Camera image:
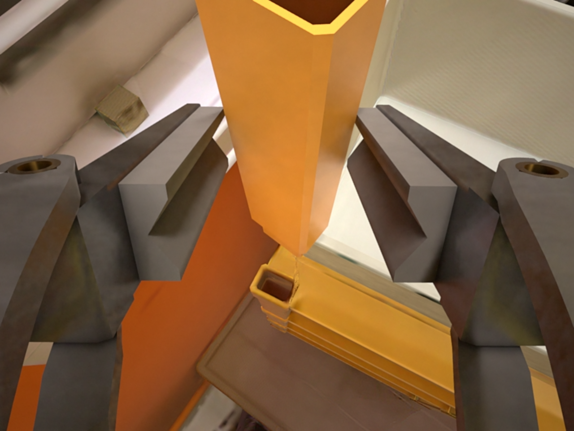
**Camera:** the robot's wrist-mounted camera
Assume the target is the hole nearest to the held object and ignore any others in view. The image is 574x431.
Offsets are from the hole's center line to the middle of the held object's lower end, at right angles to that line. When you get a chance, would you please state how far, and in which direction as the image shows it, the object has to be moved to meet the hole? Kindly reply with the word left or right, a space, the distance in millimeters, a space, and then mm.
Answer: left 10 mm
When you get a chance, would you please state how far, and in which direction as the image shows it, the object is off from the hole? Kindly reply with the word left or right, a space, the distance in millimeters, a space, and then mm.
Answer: right 10 mm
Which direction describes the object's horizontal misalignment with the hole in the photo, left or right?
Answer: Right
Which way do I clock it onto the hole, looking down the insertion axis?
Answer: Counterclockwise
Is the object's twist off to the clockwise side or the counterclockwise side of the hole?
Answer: clockwise
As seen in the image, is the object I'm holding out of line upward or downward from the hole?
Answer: upward
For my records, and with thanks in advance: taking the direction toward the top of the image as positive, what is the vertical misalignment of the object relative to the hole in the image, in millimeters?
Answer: +10 mm
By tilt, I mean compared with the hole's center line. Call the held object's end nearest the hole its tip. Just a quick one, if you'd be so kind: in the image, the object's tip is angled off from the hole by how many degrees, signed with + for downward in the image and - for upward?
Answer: +2.9°
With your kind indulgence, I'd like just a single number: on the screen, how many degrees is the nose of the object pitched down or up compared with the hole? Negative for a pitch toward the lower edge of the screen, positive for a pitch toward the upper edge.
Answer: -2.9°
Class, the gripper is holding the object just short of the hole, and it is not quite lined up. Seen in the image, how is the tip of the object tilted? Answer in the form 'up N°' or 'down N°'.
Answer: down 2.9°
